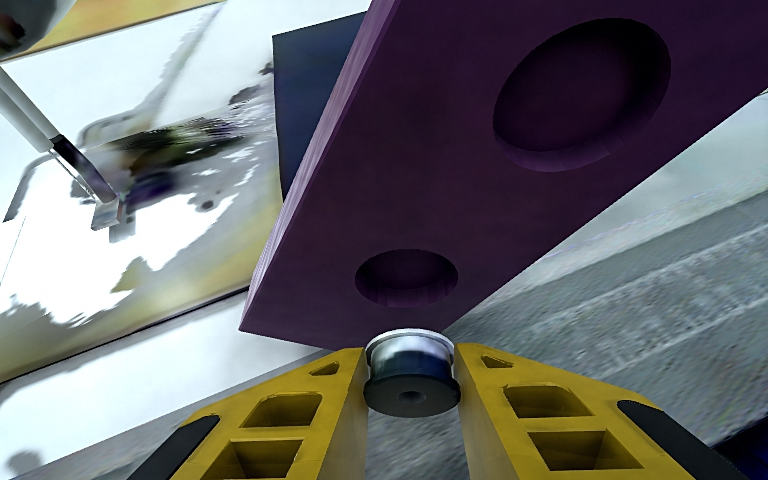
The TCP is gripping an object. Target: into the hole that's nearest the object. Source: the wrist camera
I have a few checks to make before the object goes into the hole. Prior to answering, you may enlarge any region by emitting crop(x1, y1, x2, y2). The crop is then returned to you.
crop(290, 200, 550, 460)
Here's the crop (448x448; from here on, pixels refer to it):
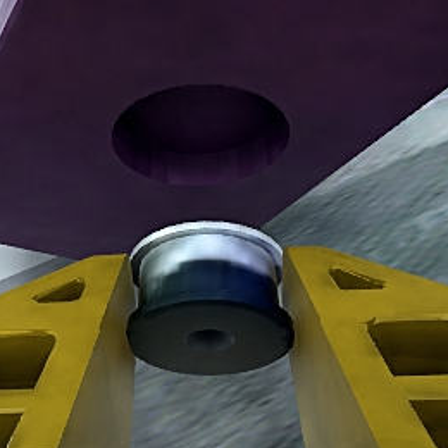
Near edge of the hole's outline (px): (197, 83)
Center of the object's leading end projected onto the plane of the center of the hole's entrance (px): (201, 152)
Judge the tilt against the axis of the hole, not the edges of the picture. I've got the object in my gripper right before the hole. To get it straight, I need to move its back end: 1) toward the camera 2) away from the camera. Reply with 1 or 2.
2
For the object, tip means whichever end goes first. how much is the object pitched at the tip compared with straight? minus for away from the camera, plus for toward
-6°
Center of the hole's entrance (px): (200, 140)
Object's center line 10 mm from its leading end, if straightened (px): (210, 338)
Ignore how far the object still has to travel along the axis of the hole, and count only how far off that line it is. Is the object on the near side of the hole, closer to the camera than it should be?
No
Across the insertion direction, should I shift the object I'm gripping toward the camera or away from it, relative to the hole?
I should shift it toward the camera.
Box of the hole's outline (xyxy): [111, 84, 289, 185]
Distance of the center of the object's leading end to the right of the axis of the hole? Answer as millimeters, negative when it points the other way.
+0.1
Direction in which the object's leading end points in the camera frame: [0.02, -0.69, 0.73]
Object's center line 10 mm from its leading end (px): (209, 334)
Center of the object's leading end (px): (206, 265)
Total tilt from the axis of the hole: 6°
